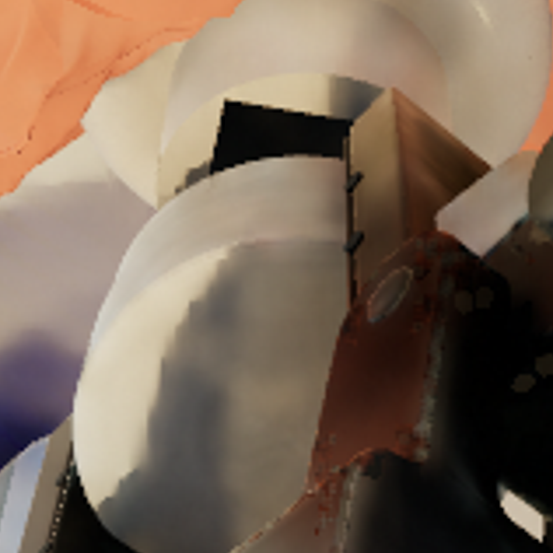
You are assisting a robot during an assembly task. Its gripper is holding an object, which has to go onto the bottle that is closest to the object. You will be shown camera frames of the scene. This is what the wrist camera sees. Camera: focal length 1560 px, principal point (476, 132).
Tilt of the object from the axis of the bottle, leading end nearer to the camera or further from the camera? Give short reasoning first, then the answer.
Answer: Leading end at (303, 333)
10 mm back along its center line: (301, 386)
If it were straight, that would be at (301, 408)
The difference has a component of 18.8 px nearer to the camera
At about 7.5 px/mm, that's 18.8 / 7.5 = 2.5 mm
Its tail end leans asin(2.5 / 10) = 14° that way, so its leading end points further from the camera
Final answer: Further
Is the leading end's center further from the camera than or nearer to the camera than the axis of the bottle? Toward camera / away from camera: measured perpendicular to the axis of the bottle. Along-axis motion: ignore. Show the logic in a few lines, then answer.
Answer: Leading end at (303, 333), bottle at (308, 198)
Gap along the axis ≈ 12.4 mm
Pushed straight on, it lands at (305, 251)
Its miss has a component of 53.0 px further from the camera
Scale that way ≈ 7.37 px/mm
Offset = 53.0 / 7.37 = 7.2 mm
Final answer: Further
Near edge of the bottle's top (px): (311, 72)
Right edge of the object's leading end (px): (495, 335)
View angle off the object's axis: 29 deg
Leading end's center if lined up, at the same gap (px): (307, 279)
